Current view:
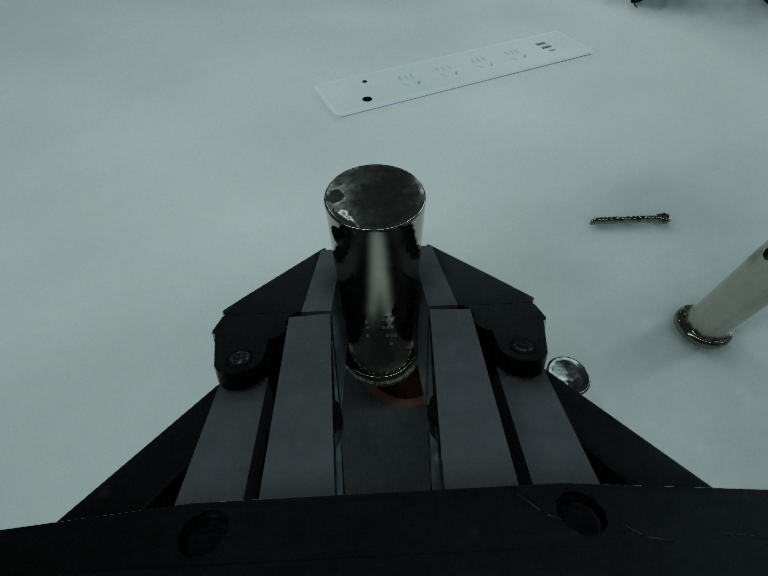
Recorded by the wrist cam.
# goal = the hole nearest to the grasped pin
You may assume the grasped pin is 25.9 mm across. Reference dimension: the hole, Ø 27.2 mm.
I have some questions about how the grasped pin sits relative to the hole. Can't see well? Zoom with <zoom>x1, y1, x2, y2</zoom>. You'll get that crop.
<zoom>200, 130, 580, 510</zoom>
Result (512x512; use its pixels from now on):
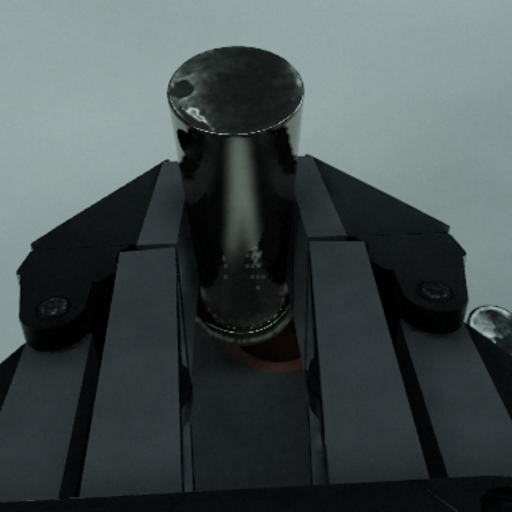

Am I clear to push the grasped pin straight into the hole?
Not yet. Move the grasped pin 8.5 mm to the right and 3.3 mm further from the camera. Then guide it straight in.

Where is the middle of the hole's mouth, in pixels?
(276,313)

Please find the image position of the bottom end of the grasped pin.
(243,297)

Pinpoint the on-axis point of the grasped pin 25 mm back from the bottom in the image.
(241,239)

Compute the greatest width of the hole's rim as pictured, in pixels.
102

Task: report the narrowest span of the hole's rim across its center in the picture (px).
92

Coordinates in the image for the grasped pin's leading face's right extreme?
(296,298)

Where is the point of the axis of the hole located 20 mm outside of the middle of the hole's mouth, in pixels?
(279,275)

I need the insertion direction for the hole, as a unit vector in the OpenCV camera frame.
[0.01, 0.60, 0.80]

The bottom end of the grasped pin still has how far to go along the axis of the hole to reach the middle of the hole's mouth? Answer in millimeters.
14.7 mm

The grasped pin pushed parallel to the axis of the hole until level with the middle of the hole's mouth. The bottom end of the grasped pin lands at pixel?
(244,323)
